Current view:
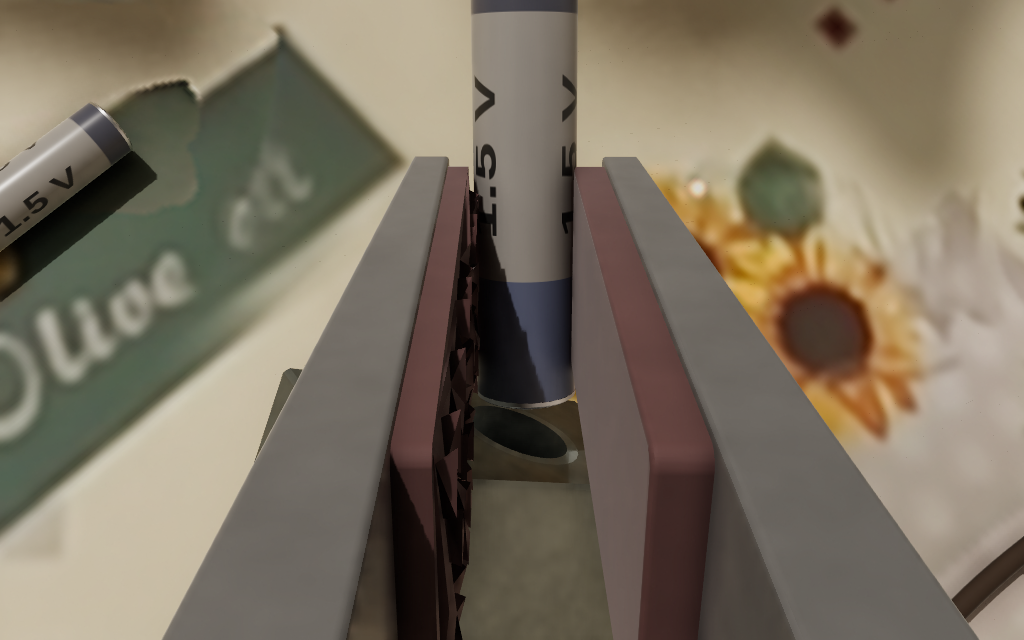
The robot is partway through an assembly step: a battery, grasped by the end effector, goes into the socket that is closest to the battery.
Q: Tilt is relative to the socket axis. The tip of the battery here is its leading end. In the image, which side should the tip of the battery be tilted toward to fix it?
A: Left
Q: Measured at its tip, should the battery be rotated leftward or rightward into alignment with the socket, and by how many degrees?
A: Leftward, 21°
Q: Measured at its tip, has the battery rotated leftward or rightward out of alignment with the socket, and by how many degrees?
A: Rightward, 21°
